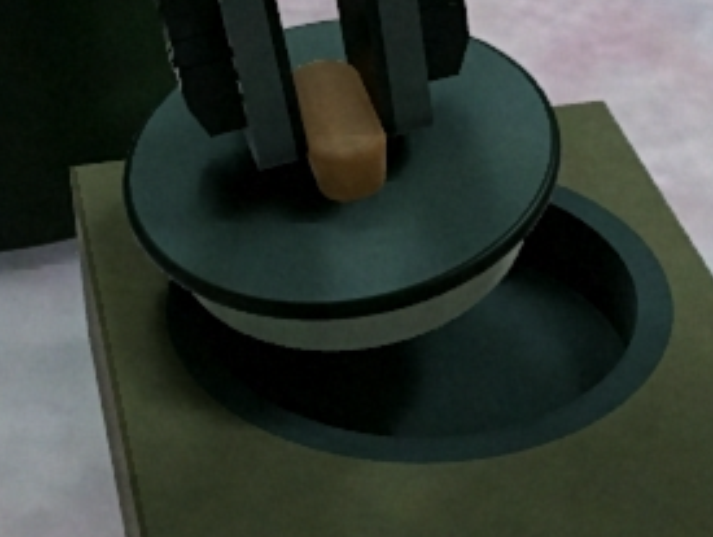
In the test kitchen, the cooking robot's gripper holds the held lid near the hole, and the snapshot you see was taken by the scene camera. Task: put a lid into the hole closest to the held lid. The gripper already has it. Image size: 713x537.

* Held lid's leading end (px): (351, 224)
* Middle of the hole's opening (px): (419, 295)
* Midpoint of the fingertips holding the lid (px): (322, 71)
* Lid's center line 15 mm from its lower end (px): (338, 142)
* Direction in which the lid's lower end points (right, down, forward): [0.09, 0.72, 0.69]
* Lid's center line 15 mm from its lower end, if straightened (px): (350, 131)
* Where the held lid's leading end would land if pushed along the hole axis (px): (352, 264)

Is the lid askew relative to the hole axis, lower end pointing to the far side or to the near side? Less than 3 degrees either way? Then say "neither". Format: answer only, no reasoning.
Far side

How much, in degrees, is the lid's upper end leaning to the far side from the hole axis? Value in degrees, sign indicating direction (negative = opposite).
-9

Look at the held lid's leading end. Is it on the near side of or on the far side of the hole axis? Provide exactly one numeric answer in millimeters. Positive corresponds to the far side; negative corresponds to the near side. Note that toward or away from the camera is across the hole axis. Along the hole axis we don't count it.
7.4

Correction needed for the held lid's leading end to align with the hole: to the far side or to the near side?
Near side

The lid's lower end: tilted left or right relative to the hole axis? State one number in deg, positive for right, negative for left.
6

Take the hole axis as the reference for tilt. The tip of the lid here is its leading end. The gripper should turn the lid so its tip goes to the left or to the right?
So the tip goes to the left.

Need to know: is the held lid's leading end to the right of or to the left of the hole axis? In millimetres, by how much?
9.3 mm left
